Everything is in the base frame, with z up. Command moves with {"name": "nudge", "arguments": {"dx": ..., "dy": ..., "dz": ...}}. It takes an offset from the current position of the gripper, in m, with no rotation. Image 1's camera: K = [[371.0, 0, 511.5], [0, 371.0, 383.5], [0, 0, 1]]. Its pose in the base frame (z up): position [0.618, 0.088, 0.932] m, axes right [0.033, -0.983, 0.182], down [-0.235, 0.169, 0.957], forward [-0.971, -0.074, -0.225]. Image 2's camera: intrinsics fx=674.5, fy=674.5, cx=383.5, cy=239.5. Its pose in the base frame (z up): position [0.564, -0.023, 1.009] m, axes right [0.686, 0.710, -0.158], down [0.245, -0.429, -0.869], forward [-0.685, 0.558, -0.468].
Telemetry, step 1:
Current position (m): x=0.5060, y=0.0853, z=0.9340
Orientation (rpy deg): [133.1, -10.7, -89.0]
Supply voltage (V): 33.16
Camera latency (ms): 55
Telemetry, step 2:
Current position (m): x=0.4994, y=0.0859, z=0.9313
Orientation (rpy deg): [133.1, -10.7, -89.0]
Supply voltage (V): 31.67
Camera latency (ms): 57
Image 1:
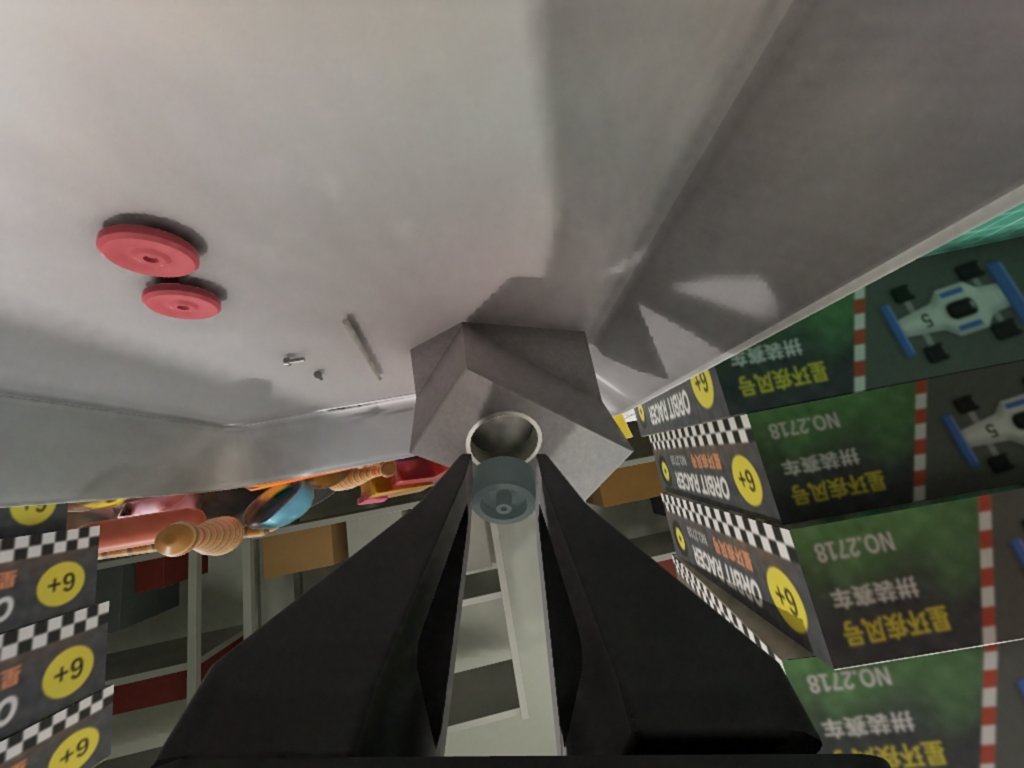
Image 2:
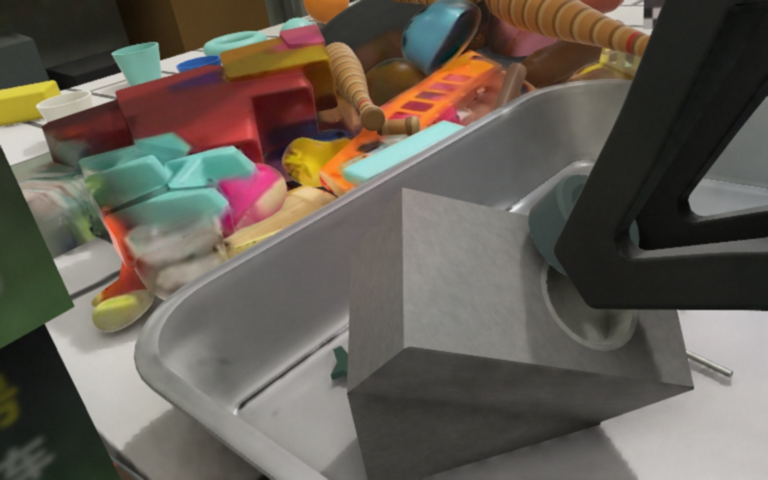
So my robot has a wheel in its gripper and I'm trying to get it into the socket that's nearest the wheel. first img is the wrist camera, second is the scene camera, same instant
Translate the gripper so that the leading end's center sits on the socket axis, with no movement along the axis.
{"name": "nudge", "arguments": {"dx": 0.0086, "dy": -0.0019, "dz": -0.0086}}
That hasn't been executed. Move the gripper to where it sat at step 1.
{"name": "nudge", "arguments": {"dx": 0.0066, "dy": -0.0006, "dz": 0.0027}}
